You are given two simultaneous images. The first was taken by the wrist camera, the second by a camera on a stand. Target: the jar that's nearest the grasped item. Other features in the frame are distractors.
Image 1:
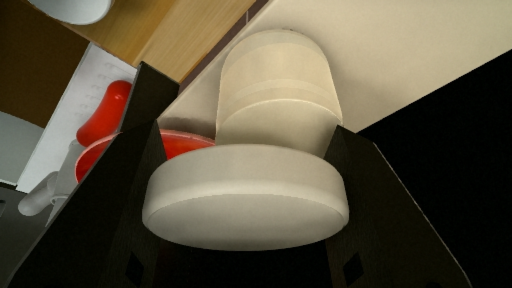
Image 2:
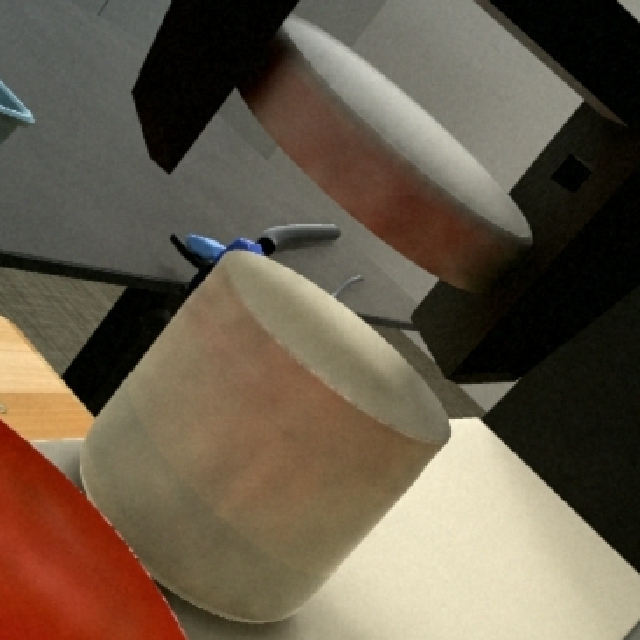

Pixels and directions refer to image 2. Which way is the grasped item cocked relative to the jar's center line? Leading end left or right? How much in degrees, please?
left, 2°
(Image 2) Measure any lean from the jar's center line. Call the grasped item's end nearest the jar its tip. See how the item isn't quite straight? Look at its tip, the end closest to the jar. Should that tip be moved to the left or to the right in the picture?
Right
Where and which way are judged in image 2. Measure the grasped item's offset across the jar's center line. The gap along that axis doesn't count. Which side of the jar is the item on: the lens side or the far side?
the far side
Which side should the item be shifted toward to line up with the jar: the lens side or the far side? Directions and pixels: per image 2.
the lens side
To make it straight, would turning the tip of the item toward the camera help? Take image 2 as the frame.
Yes
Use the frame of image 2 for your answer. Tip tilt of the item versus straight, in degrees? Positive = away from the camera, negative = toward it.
+5°
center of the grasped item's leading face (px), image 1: (246, 193)
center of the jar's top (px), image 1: (280, 148)
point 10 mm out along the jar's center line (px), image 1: (282, 176)
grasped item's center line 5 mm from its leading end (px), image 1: (246, 213)
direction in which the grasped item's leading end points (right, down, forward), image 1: [-0.02, -0.84, 0.54]
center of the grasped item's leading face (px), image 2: (366, 175)
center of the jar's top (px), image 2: (341, 341)
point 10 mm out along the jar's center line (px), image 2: (388, 285)
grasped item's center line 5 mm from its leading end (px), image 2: (390, 146)
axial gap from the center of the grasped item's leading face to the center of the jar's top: 19.0 mm
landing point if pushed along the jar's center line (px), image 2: (279, 284)
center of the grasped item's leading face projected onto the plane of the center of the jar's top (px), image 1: (247, 133)
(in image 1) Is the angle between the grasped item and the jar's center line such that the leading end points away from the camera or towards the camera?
towards
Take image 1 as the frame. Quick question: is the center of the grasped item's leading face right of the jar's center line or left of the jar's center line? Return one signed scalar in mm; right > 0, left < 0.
-9.3
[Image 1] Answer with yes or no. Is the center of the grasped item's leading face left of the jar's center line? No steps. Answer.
yes
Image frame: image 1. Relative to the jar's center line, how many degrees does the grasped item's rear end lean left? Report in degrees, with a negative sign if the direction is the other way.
0
